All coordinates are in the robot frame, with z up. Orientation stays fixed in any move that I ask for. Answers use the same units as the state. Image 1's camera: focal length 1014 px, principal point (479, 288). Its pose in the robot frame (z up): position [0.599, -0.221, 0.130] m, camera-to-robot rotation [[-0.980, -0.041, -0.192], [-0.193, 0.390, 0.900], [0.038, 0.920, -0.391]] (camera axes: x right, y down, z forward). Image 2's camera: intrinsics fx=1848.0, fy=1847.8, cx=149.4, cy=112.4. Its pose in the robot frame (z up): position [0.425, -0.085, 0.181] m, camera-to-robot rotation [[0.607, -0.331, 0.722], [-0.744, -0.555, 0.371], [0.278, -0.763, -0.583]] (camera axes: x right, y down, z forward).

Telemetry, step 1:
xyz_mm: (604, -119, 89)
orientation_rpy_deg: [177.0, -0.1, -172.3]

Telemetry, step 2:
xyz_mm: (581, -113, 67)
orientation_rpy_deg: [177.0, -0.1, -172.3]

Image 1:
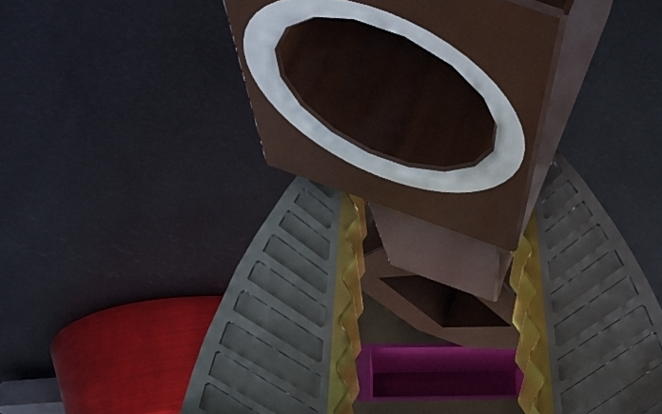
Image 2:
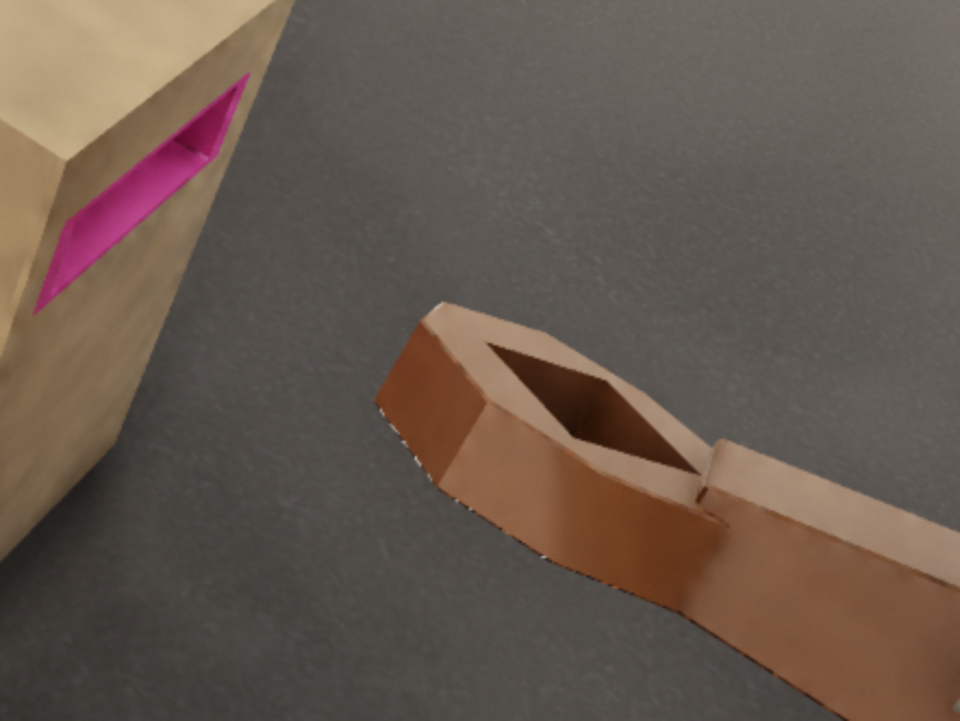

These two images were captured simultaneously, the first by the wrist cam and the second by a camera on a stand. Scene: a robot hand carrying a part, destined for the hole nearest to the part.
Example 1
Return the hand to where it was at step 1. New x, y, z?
(604, -119, 89)
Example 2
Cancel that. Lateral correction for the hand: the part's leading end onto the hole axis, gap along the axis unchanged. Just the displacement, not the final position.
(0, 0, 0)
